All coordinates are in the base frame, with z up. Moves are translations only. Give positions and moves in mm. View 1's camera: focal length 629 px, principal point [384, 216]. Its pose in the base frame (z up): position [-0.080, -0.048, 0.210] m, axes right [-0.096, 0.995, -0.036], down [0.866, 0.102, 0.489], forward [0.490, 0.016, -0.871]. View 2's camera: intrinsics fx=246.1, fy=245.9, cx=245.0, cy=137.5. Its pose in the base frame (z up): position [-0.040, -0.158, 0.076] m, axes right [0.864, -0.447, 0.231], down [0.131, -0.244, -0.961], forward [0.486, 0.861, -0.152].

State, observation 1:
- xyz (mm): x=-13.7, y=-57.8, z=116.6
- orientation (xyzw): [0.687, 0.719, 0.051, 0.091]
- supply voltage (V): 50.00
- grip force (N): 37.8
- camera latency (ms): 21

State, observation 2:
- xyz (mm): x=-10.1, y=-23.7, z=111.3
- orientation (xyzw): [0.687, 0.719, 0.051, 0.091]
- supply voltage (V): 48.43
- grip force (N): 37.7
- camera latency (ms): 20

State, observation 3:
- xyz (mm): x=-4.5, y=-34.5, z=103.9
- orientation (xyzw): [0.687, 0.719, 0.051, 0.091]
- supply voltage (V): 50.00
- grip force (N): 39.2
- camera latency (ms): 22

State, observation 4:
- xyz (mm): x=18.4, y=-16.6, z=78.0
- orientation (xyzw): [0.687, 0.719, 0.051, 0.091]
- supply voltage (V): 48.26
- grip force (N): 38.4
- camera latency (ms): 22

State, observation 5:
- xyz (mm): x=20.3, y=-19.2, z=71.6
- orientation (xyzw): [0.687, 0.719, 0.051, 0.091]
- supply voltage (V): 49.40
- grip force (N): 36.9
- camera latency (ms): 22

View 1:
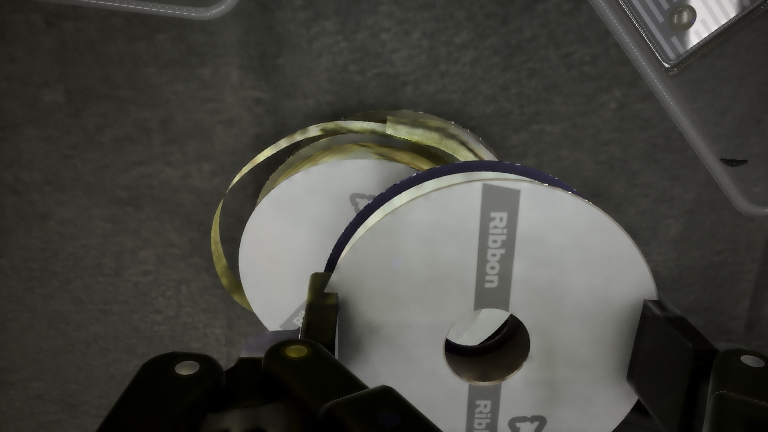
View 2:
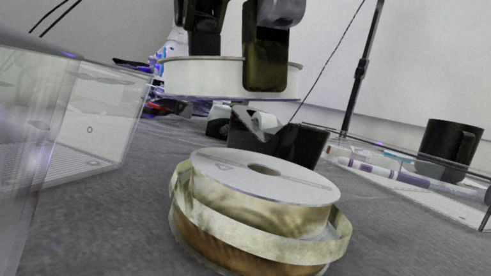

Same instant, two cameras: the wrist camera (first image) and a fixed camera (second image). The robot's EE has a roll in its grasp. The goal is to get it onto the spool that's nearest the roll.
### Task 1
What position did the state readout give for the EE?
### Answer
x=20.3, y=-19.2, z=71.6
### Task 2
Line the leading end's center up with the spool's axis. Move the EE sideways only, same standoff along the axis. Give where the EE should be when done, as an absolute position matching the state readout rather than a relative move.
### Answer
x=35.9, y=-49.1, z=71.6
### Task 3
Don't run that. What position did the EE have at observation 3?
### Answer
x=-4.5, y=-34.5, z=103.9
